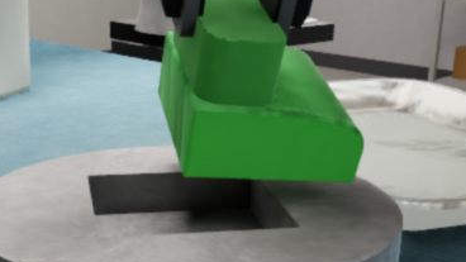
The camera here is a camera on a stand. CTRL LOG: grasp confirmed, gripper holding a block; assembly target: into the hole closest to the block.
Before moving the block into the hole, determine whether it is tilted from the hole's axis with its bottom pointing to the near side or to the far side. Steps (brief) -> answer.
If it were straight, the block would be seen about 76° from end-on
It's seen about 63° from end-on
Its back end leans 76 - 63 = 13° to the near side, so its bottom points to the far side
Answer: far side
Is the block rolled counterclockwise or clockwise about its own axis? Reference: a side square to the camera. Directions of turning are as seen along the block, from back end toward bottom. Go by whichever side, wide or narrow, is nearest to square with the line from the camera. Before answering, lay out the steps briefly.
Across its bottom, its midline runs from (169, 131) to (327, 139)
Square to the camera, that would run from (169, 119) to (330, 152)
So it's rolled about 19° counterclockwise
Answer: counterclockwise
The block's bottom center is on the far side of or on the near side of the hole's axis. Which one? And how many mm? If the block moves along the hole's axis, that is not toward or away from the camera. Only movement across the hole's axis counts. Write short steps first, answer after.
Bottom at (249, 135), hole at (184, 199)
Gap along the axis ≈ 18.2 mm
Pushed straight in, it lands at (248, 181)
Its miss has a component of 19.5 px to the far side
Scale that way ≈ 0.81 px/mm
Offset = 19.5 / 0.81 = 24.1 mm
Answer: 24.1 mm to the far side
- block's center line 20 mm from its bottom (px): (260, 88)
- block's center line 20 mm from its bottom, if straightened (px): (251, 83)
